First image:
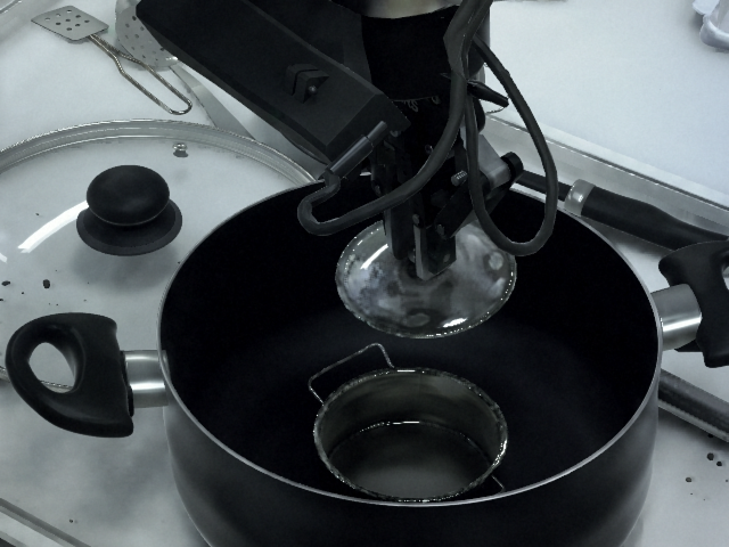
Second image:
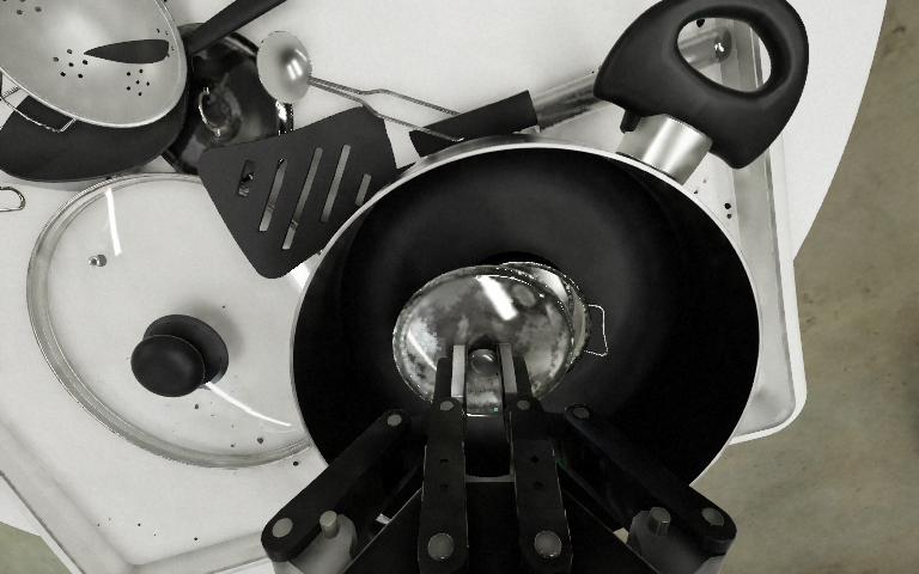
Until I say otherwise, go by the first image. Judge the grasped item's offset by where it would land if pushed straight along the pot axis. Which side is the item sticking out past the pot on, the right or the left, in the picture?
right
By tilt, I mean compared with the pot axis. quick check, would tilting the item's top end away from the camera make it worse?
no
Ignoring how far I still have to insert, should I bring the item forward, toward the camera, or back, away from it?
I should bring it forward.
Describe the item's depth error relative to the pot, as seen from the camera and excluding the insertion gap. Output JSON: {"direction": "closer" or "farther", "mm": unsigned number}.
{"direction": "farther", "mm": 33.0}
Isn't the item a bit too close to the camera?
No
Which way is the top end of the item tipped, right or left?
It's tipped left.
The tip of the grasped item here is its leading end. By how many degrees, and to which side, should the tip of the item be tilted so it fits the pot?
4° to the left
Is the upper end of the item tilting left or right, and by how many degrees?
Left, 4 degrees
